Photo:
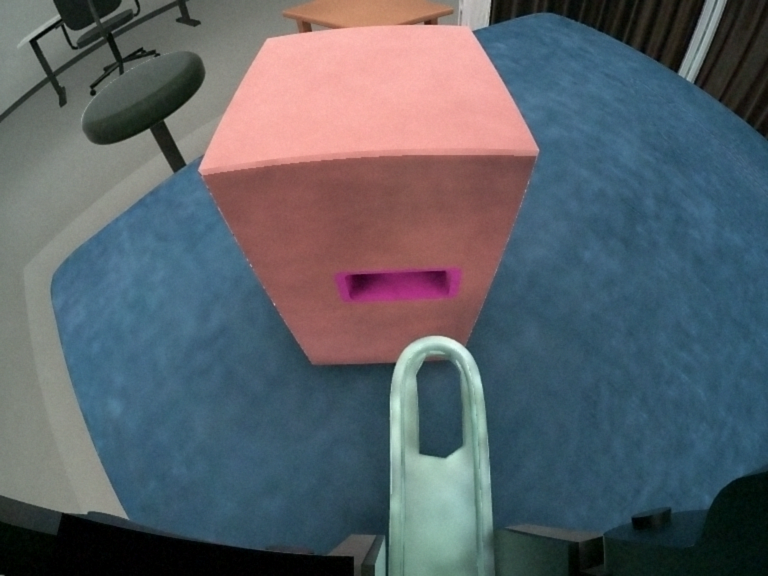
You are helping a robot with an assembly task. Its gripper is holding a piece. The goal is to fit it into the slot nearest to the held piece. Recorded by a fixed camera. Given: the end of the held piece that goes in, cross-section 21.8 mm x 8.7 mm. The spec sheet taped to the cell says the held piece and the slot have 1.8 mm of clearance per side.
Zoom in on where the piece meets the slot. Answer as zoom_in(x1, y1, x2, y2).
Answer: zoom_in(200, 176, 600, 576)
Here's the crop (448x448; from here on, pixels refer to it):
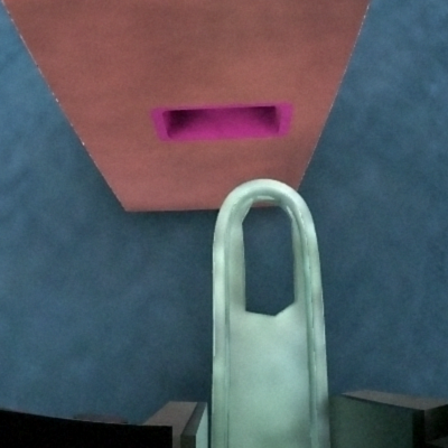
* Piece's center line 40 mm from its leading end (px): (270, 370)
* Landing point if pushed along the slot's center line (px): (256, 140)
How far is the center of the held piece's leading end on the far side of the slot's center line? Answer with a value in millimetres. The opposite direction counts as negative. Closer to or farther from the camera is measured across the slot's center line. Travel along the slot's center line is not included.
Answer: 9.0
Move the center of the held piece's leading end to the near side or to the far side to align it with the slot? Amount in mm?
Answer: Near side, 9.0 mm
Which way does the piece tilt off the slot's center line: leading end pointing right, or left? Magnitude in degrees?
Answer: Right, 1 degree
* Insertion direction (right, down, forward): [-0.03, -0.86, 0.51]
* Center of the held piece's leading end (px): (261, 184)
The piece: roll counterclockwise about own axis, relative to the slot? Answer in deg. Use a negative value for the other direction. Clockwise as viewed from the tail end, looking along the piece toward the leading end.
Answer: -1
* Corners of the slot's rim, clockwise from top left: (161, 110), (284, 105), (277, 134), (168, 139)
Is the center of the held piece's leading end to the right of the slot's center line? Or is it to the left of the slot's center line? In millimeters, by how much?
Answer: Right, 7.2 mm
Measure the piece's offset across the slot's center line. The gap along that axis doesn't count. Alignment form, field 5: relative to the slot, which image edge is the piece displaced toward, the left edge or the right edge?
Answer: Right edge
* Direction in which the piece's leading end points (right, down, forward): [0.00, -0.85, 0.53]
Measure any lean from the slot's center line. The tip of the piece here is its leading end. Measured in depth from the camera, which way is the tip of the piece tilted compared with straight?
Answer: Away from the camera
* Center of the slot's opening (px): (223, 123)
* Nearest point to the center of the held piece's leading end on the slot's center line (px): (225, 170)
